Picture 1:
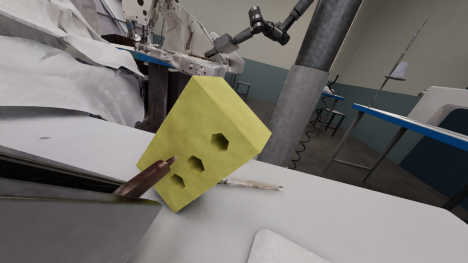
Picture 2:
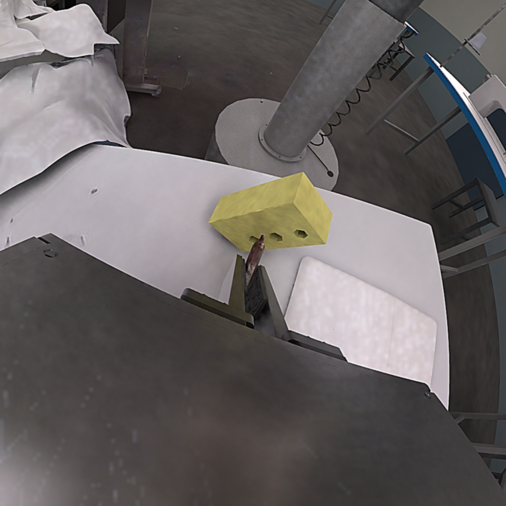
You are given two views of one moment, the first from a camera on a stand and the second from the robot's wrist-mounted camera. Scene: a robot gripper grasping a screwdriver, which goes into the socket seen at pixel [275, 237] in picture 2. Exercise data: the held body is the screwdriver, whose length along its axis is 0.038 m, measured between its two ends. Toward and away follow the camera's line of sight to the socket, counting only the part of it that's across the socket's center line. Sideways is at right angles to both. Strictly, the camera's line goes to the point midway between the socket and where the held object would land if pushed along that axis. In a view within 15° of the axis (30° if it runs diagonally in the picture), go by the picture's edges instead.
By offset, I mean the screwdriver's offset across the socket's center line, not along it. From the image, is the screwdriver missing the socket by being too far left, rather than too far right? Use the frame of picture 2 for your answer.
Yes
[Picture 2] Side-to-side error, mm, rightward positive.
-8.5 mm
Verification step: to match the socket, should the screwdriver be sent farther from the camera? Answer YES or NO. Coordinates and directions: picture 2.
YES
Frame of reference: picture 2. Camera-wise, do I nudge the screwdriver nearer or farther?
farther
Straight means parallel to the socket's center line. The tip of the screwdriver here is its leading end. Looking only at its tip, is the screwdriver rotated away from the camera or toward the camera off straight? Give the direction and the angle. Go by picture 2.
Toward the camera, 8.9°
